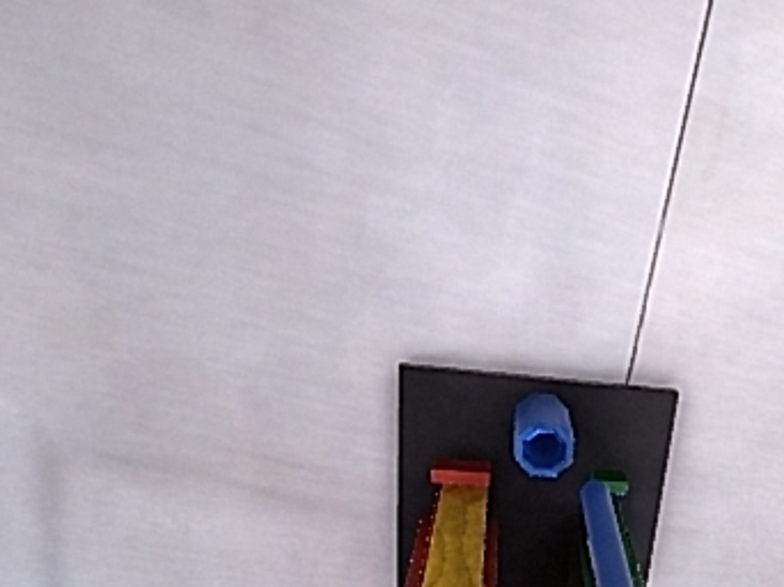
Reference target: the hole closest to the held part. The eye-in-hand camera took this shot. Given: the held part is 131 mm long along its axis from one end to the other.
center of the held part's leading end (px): (594, 489)
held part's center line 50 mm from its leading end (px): (611, 571)
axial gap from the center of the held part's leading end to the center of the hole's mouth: 1 mm
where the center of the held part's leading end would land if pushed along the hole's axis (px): (593, 487)
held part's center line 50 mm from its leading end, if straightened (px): (612, 568)

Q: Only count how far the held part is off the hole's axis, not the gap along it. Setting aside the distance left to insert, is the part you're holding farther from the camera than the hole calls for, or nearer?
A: Farther

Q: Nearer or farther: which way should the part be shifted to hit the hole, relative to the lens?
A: Nearer

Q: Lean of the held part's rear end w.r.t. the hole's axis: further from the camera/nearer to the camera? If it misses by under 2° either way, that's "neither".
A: neither
